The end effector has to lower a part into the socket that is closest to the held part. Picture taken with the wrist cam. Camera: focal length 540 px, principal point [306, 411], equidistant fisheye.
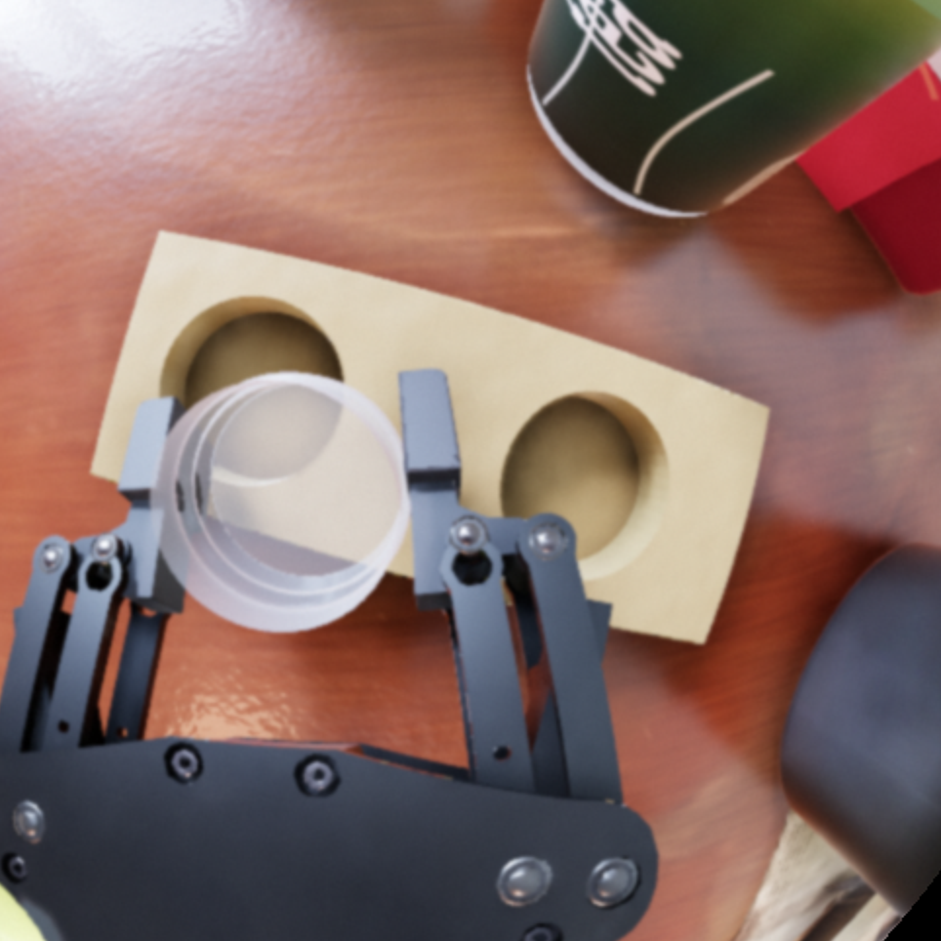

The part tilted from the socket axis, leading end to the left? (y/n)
no
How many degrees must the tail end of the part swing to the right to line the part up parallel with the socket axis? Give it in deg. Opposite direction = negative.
+3.1
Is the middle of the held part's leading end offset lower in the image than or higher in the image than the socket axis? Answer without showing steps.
lower
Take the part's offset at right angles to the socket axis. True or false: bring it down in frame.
False
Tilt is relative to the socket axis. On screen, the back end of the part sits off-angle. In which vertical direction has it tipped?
Down
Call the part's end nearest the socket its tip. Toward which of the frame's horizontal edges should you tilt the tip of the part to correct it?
Toward the bottom edge
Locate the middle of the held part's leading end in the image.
[304, 482]
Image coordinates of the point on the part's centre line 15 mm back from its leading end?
[284, 498]
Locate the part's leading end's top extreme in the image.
[302, 381]
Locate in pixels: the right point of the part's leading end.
[405, 483]
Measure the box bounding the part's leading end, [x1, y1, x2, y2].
[210, 382, 405, 577]
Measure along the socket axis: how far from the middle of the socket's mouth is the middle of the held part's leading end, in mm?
Unclear when looking along the axis: probably 5 to 16 mm. A look from the side would settle it.
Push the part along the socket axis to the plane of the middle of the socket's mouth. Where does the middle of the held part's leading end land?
[312, 477]
